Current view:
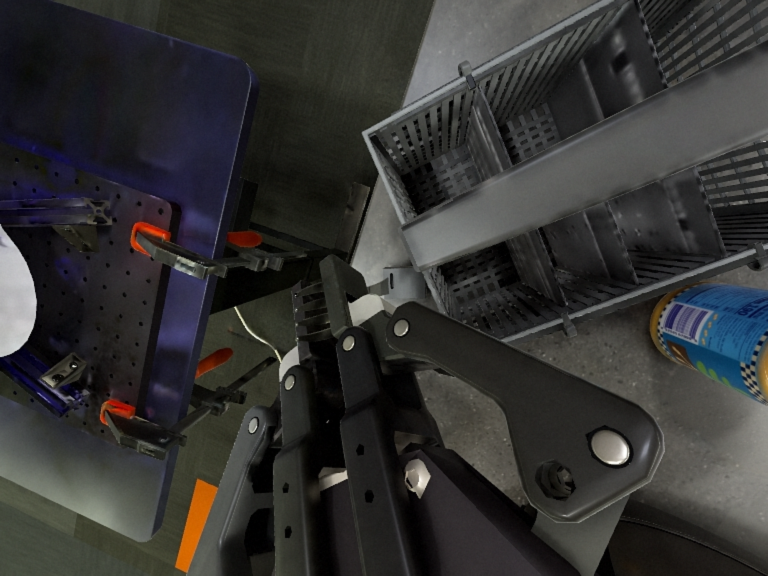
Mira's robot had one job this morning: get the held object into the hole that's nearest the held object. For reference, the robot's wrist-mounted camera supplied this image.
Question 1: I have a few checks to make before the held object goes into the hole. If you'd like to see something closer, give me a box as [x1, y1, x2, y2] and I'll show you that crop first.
[330, 220, 430, 320]
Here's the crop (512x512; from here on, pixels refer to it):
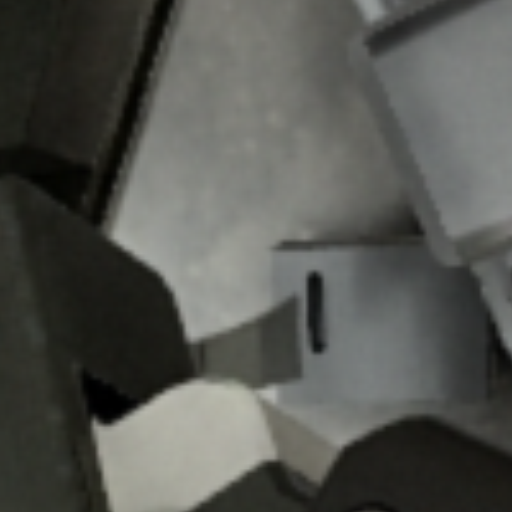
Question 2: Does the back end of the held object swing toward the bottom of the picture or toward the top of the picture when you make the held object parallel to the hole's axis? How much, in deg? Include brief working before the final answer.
Leading end at x=296, y=337
50 mm back along its center line: x=234, y=356
If it were straight, that would be at x=243, y=391
The difference has a component of 33.9 px toward the top of the picture
At about 7.36 px/mm, that's 33.9 / 7.36 = 4.6 mm
Its back end leans asin(4.6 / 50) = 5° that way, so its leading end points toward the bottom of the picture
So: 5 degrees down
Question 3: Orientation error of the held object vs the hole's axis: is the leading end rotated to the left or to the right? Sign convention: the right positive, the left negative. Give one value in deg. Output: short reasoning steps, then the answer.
Leading end at x=296, y=337
50 mm back along its center line: x=234, y=356
If it were straight, that would be at x=243, y=391
The difference has a component of 9.5 px to the left
At about 7.35 px/mm, that's 9.5 / 7.35 = 1.3 mm
Its back end leans asin(1.3 / 50) = 1° that way, so its leading end points to the right
So: 1
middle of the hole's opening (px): x=315, y=312
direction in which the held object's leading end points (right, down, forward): [0.18, -0.06, 0.98]
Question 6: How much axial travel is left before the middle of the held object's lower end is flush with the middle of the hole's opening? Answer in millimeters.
Can't tell exactly when looking along the axis: about 6 to 36 mm. A look from the side would settle it.
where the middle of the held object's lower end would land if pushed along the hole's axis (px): x=318, y=315
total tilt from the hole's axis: 5 degrees
